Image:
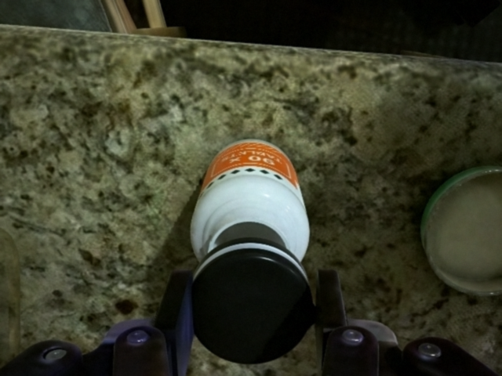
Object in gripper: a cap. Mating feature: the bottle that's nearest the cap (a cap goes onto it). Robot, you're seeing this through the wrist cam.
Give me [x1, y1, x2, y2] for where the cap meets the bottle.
[150, 140, 350, 340]
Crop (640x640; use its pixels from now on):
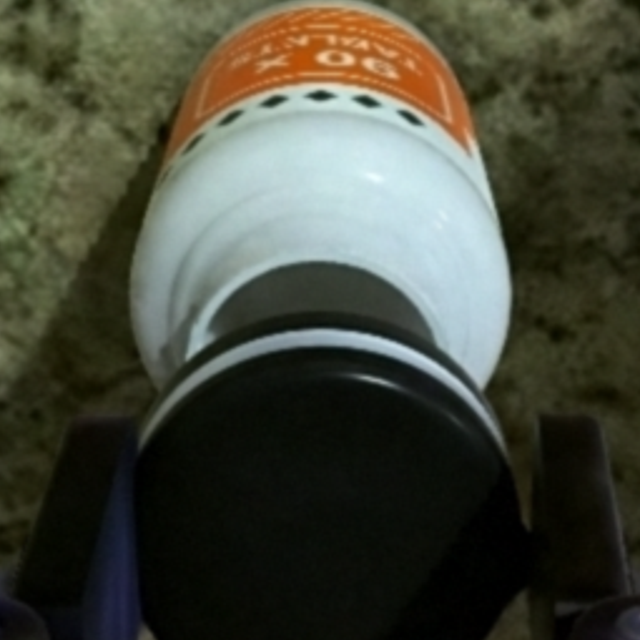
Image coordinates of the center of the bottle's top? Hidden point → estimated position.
[318, 376]
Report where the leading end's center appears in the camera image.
[320, 484]
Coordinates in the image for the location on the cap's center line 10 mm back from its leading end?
[321, 530]
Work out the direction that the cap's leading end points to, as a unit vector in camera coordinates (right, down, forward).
[-0.01, -0.28, 0.96]
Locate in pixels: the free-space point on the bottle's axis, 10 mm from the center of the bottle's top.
[317, 412]
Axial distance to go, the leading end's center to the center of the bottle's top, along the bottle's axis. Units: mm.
22.9 mm
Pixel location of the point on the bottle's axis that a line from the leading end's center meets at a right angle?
[315, 464]
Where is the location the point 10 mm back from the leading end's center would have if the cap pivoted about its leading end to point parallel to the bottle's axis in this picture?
[319, 531]
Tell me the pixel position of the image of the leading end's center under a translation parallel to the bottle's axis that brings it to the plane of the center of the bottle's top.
[322, 394]
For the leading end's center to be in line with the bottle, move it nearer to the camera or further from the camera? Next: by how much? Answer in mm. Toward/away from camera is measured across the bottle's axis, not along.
2.3 mm nearer
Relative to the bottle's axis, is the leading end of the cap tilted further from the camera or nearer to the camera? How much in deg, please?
0 deg
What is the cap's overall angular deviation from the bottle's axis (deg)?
1
